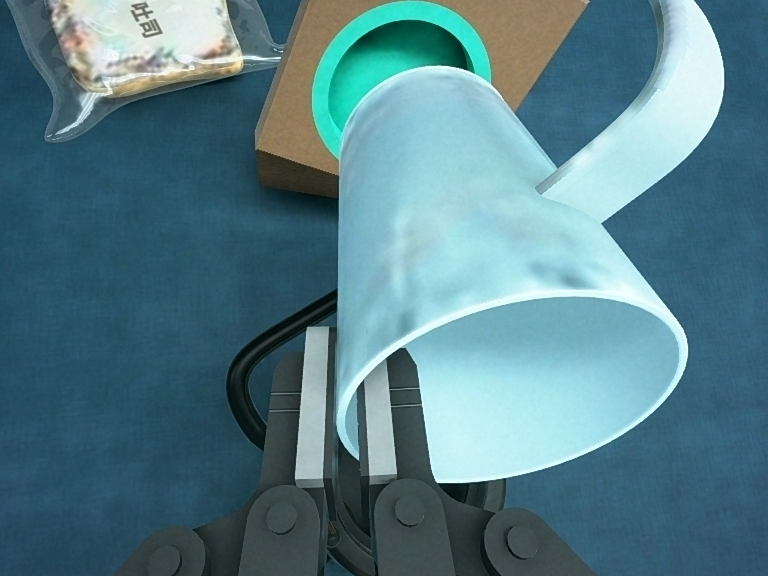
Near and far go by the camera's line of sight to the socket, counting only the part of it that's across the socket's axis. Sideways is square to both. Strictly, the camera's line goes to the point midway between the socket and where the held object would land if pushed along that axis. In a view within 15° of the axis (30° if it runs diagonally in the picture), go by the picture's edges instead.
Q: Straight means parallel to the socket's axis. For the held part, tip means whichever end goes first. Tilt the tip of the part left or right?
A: Left
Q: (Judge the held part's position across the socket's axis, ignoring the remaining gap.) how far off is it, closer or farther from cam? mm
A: closer, 3.8 mm
